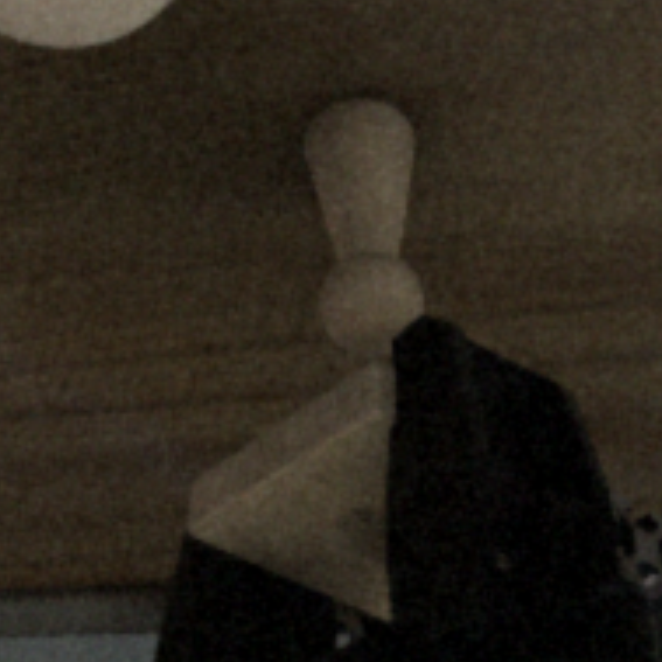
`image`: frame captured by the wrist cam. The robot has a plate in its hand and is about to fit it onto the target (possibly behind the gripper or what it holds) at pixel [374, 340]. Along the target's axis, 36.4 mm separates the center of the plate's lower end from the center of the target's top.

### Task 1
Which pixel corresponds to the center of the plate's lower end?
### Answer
(387, 481)

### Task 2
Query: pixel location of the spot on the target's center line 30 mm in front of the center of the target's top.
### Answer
(383, 473)

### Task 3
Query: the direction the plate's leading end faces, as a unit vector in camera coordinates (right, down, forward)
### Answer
[0.02, -0.77, 0.63]

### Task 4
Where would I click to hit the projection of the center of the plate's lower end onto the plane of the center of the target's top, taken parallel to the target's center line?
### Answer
(375, 315)

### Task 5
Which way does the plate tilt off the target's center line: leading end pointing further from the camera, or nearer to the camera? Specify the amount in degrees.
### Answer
1° nearer

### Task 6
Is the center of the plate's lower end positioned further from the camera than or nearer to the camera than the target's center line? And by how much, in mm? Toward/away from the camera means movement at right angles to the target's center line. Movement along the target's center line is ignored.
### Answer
7 mm nearer

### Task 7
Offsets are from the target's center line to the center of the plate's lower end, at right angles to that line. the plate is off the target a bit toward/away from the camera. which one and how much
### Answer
toward, 7 mm

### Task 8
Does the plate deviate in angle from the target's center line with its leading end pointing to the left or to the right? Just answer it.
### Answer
right

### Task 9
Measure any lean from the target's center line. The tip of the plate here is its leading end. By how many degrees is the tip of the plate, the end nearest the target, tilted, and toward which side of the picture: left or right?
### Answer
3° to the right
